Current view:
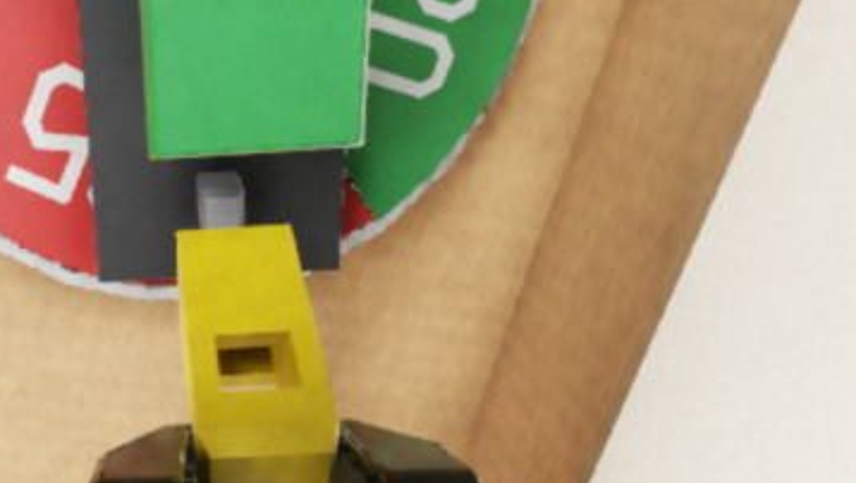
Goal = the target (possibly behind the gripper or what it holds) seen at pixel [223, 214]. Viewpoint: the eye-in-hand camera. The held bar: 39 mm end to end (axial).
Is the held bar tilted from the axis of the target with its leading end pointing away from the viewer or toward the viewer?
Toward
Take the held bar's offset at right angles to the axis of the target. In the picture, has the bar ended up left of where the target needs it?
Yes
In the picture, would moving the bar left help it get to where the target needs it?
No
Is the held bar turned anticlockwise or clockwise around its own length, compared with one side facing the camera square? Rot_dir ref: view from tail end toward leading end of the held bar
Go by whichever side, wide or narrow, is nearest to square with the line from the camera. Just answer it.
Clockwise
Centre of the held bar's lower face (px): (232, 274)
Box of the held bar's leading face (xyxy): [176, 222, 290, 321]
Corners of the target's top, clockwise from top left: (203, 196), (243, 193), (243, 232), (204, 234)
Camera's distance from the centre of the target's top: 15.6 cm
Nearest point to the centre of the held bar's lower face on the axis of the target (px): (238, 272)
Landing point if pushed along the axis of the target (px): (218, 216)
